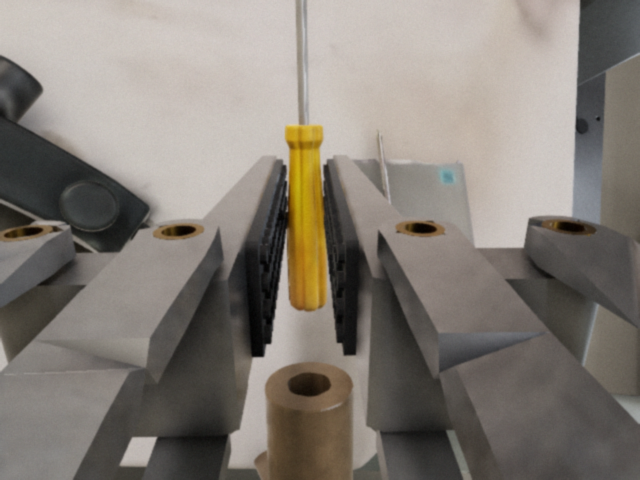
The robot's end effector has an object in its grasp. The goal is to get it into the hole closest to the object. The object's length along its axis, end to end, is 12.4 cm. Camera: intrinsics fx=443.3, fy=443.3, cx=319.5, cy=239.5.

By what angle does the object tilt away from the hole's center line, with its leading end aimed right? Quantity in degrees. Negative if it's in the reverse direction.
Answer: 0.5
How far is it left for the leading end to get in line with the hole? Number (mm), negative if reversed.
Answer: 0.0
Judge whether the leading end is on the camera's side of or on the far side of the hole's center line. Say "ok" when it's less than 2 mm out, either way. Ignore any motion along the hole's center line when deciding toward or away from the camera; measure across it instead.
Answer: ok
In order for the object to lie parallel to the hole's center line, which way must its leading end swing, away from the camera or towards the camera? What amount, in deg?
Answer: towards, 5.3°
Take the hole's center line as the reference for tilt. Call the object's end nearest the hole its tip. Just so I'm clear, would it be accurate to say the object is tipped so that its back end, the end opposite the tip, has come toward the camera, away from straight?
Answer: Yes
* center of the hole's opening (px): (309, 383)
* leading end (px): (308, 305)
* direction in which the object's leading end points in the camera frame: [0.01, 0.95, 0.32]
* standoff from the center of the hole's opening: 28.8 mm
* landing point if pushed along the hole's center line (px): (309, 383)
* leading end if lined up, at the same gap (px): (307, 305)
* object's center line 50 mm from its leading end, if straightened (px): (305, 151)
